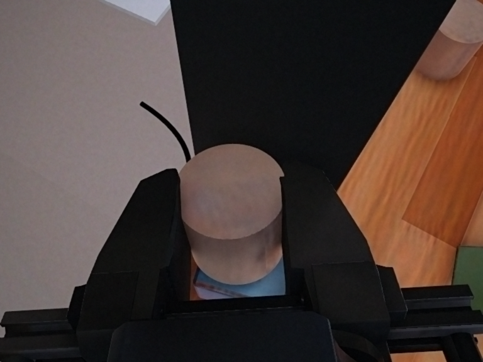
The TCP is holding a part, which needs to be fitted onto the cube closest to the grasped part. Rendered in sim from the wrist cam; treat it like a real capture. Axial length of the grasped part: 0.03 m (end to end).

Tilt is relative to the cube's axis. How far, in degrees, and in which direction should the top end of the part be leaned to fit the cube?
5° to the right
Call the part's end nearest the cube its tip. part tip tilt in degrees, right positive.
5
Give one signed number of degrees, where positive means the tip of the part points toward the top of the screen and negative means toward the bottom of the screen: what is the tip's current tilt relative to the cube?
-12
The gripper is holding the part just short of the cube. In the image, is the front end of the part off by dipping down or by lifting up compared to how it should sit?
down
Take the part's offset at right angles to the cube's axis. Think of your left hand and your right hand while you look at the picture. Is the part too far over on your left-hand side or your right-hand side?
It's too far over on the left-hand side.
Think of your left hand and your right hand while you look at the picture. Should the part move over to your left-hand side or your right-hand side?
It should move over to the right-hand side.
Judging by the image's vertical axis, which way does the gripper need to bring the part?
Down
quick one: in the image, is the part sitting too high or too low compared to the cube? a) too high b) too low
a
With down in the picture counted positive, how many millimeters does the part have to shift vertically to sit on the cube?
2.3 mm
